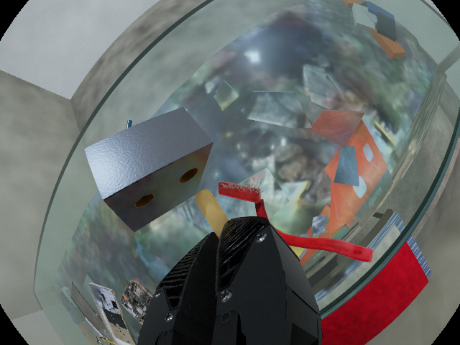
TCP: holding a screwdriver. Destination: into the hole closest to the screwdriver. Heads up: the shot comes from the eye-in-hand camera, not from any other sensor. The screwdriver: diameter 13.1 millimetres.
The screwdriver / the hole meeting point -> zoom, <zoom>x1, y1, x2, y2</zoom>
<zoom>140, 150, 240, 250</zoom>
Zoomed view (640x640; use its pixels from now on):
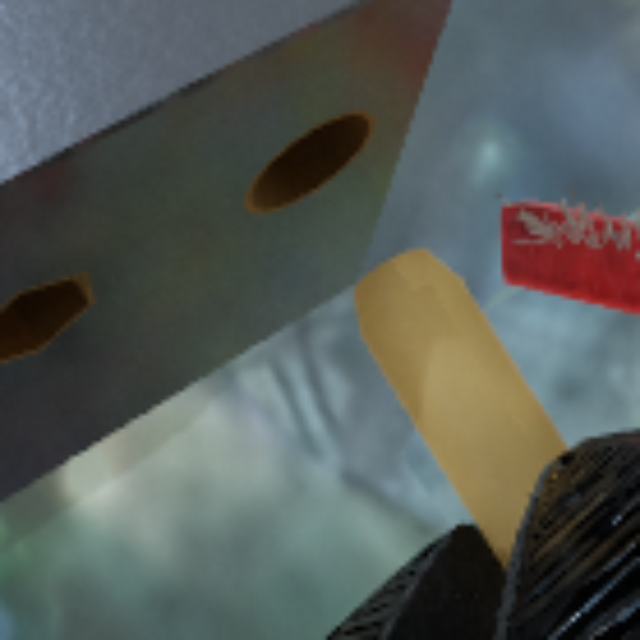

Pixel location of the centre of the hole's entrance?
(310, 163)

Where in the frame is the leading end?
(391, 274)

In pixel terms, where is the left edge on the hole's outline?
(252, 206)

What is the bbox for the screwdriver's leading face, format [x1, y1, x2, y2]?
[349, 246, 432, 301]

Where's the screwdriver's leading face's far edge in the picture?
(399, 286)

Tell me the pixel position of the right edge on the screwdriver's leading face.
(431, 249)

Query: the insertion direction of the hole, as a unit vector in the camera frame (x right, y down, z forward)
[-0.62, -0.75, 0.22]

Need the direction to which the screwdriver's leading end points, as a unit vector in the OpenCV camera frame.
[-0.54, -0.78, 0.32]

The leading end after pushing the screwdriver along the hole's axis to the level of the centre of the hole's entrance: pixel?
(309, 163)

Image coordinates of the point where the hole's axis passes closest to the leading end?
(392, 273)

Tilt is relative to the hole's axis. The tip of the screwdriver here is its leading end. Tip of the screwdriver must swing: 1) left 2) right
1

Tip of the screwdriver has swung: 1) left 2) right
2

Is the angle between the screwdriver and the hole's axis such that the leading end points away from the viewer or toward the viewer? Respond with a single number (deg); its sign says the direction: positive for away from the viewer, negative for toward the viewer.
5
